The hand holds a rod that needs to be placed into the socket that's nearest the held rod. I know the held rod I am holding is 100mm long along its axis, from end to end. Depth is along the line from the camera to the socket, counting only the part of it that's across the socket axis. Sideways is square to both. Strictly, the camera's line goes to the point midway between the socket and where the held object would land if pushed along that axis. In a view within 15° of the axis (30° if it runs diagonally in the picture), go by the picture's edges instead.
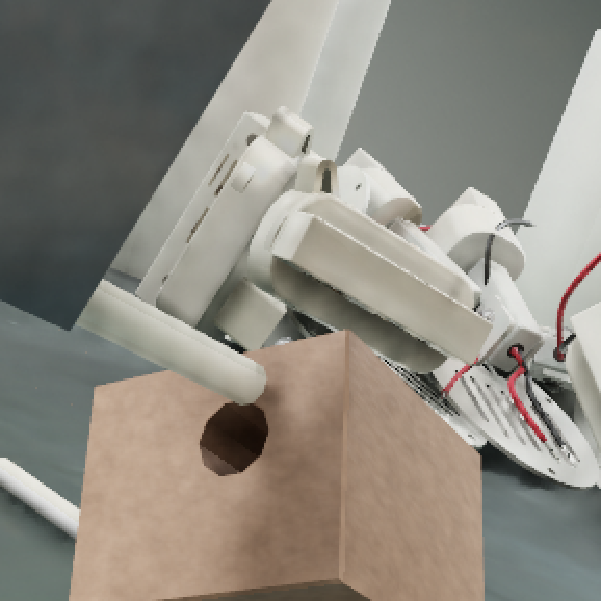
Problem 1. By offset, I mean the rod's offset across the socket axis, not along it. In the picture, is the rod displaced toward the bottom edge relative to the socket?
No

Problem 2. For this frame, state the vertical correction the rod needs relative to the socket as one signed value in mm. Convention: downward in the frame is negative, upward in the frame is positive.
-6 mm

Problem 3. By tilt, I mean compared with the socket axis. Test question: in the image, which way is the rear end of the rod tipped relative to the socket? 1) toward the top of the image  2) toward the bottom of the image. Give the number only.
2
